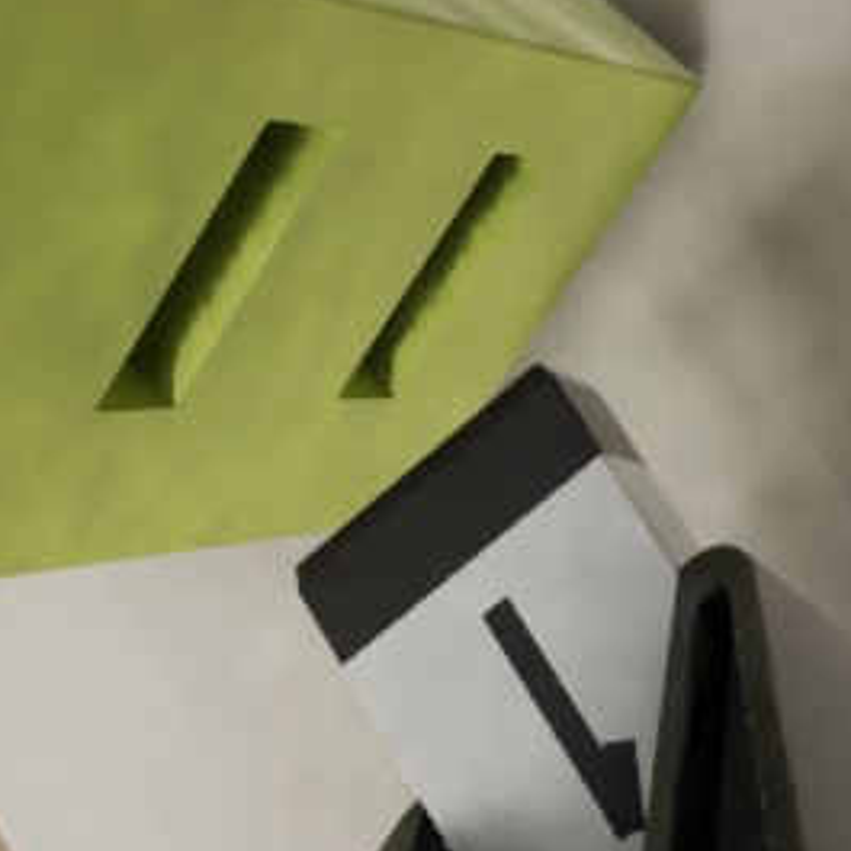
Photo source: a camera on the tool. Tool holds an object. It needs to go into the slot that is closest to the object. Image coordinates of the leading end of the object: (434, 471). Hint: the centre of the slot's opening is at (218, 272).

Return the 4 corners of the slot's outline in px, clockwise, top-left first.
(268, 119), (345, 130), (175, 408), (94, 412)
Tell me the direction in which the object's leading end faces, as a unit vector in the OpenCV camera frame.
[-0.52, -0.82, 0.26]
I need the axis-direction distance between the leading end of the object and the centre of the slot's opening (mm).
25.9 mm
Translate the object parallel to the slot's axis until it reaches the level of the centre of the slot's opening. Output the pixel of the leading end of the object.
(209, 254)
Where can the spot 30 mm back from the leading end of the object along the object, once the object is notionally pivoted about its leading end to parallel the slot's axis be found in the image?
(717, 744)
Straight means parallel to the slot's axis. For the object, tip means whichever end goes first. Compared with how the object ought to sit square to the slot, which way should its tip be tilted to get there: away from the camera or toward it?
Toward it
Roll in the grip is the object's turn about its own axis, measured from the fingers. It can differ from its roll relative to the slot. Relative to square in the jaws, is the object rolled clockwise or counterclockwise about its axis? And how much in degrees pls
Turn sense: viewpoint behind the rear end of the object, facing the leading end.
Clockwise, 7 degrees
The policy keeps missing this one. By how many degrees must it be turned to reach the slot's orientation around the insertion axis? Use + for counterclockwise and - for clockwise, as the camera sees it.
9°
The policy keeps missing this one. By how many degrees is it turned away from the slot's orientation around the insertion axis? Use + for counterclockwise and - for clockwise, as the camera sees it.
-9°
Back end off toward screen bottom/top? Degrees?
Toward screen bottom, 13°
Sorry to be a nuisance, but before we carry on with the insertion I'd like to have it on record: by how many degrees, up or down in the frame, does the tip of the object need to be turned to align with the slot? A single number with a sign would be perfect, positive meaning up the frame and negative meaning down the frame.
-13°
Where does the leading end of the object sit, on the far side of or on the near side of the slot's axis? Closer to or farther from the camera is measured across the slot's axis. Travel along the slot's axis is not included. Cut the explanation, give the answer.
Near side
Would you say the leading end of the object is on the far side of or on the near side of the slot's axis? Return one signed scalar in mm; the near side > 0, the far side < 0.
3.0
